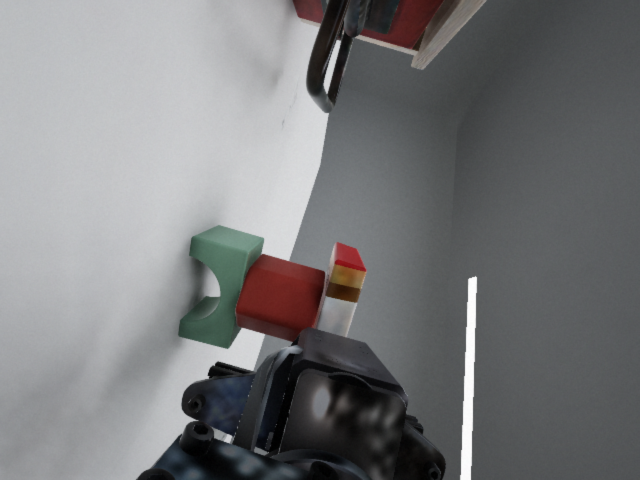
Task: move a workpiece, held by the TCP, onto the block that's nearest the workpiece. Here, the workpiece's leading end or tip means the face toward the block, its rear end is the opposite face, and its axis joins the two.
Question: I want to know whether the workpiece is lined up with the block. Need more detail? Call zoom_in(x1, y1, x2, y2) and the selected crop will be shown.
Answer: zoom_in(200, 210, 440, 450)
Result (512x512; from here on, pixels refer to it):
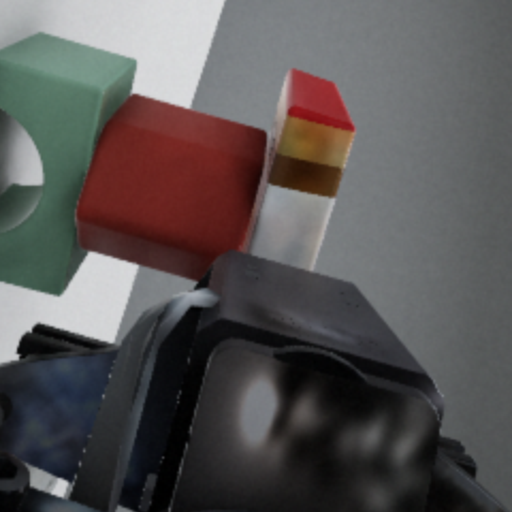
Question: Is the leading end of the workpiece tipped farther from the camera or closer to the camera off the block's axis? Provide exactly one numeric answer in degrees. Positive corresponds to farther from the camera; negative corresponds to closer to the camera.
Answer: 1
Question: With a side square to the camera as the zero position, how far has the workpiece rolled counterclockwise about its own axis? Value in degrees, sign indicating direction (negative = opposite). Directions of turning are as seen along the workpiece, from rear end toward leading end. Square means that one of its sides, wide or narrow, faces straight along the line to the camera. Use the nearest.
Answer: 26
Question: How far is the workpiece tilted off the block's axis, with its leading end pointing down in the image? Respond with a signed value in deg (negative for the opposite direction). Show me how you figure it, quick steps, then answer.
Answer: Leading end at [251, 208]
10 mm back along its center line: [286, 217]
If it were straight, that would be at [285, 218]
The difference has a component of 0.3 px up in the image
At about 3.67 px/mm, that's 0.3 / 3.67 = 0.1 mm
Its rear end leans asin(0.1 / 10) = 1° that way, so its leading end points down in the image
=> 1
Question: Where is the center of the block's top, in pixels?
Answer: [248, 206]
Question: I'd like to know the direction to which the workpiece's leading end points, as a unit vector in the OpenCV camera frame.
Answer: [-0.96, -0.26, 0.01]
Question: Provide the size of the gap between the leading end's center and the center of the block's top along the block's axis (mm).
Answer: 1.1 mm
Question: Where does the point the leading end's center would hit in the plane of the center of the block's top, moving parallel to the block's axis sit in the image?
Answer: [247, 207]
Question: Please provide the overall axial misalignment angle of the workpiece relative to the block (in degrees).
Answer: 1°
